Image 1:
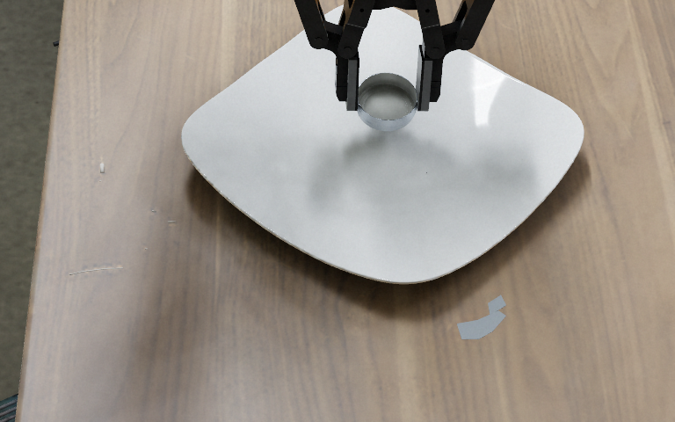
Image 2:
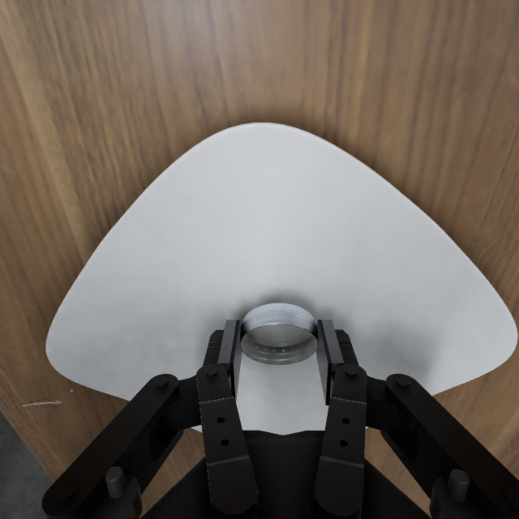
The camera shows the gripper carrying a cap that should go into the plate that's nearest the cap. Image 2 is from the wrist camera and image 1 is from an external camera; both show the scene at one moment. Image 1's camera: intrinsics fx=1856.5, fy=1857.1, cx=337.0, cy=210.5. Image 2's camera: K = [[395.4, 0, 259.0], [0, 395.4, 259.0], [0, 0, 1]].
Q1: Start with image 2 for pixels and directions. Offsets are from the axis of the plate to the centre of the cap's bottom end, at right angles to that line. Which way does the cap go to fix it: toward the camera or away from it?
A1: Away from the camera, 21 mm.
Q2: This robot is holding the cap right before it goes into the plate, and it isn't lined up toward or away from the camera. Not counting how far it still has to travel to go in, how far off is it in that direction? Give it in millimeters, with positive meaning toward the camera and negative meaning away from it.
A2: +21 mm
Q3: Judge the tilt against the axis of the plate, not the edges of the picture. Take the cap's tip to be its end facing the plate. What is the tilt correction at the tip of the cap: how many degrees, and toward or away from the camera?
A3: 9° away from the camera
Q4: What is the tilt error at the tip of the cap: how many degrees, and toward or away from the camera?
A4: 9° toward the camera
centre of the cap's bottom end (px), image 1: [385, 109]
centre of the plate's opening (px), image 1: [385, 140]
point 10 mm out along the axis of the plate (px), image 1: [386, 128]
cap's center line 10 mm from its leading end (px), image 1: [386, 99]
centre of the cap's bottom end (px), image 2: [278, 323]
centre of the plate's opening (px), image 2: [276, 340]
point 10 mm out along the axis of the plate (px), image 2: [276, 354]
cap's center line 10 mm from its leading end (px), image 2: [278, 340]
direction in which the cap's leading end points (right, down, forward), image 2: [0.02, -0.73, 0.69]
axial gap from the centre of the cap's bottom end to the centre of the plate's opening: 7 mm
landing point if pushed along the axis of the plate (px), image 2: [278, 313]
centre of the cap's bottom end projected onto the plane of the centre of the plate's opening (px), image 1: [385, 117]
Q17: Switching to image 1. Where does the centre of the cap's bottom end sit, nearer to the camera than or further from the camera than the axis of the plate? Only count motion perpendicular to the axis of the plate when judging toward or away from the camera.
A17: further
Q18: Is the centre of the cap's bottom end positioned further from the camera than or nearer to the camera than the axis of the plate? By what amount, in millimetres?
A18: further, 21 mm
